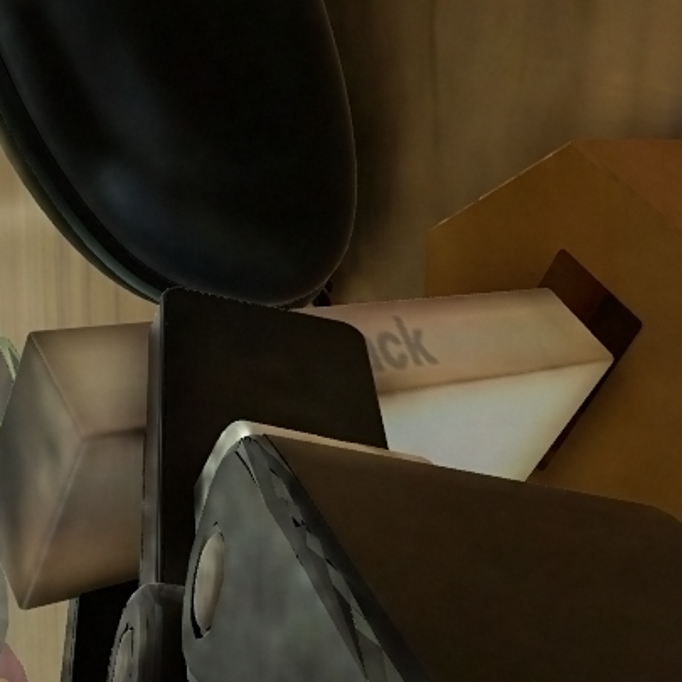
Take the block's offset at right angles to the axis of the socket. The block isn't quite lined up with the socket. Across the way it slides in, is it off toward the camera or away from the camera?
away
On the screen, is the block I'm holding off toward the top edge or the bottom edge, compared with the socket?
bottom
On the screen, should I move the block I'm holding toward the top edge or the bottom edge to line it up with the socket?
top
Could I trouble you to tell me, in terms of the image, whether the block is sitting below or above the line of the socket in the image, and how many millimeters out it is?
Below, 3.3 mm
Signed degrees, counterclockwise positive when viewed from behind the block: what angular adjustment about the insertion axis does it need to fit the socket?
+2
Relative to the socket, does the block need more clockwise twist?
No.
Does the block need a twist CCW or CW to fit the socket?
It needs a 2° twist CCW.
